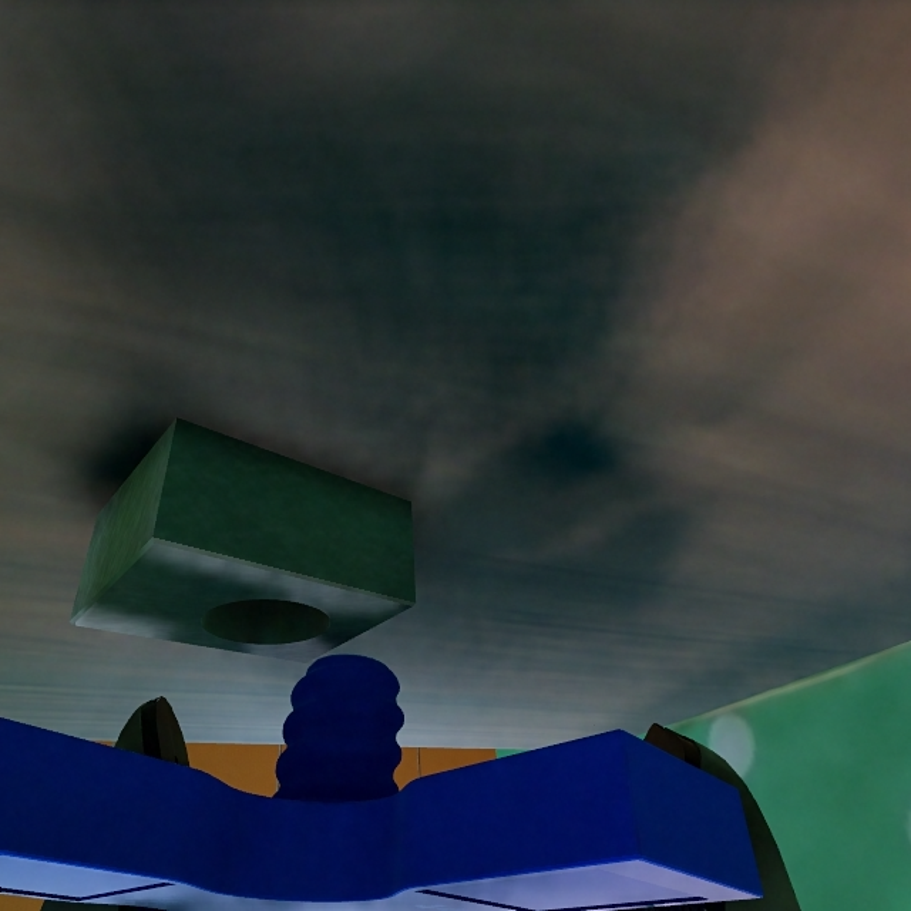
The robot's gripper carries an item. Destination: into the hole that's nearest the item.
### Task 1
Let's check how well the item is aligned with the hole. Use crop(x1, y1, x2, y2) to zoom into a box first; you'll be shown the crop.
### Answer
crop(220, 361, 770, 911)
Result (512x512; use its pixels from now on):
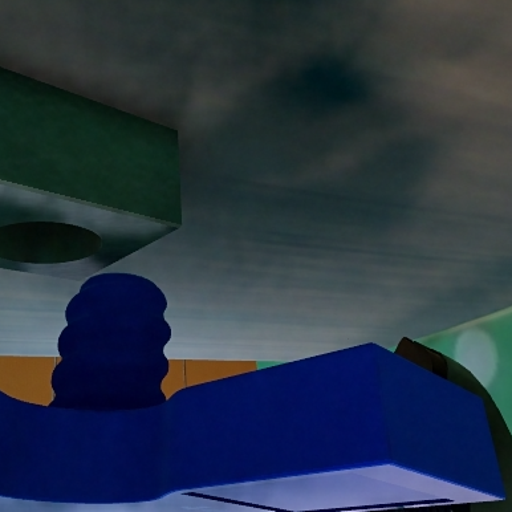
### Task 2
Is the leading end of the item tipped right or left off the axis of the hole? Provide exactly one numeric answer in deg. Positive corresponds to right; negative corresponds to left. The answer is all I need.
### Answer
+6
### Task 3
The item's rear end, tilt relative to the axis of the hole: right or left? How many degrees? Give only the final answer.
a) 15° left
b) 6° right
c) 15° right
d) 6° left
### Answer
d
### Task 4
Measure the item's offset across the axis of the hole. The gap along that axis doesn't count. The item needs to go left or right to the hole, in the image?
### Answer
Left
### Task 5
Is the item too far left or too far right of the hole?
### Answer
right
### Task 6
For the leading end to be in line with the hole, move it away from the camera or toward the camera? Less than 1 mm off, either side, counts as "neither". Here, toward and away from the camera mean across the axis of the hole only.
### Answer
toward
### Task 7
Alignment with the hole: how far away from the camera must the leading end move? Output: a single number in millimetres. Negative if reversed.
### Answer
-12
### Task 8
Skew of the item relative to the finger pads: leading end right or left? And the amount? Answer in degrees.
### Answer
0°
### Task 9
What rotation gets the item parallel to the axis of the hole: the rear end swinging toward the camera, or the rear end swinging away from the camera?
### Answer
away
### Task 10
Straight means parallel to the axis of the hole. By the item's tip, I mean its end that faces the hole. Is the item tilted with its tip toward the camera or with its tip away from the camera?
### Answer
It's tilted 5° with its tip away from the camera.
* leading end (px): (123, 288)
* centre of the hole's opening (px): (43, 244)
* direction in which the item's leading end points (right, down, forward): [0.02, -0.76, 0.65]
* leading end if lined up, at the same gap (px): (40, 271)
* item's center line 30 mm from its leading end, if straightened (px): (121, 452)
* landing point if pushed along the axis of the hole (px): (123, 263)
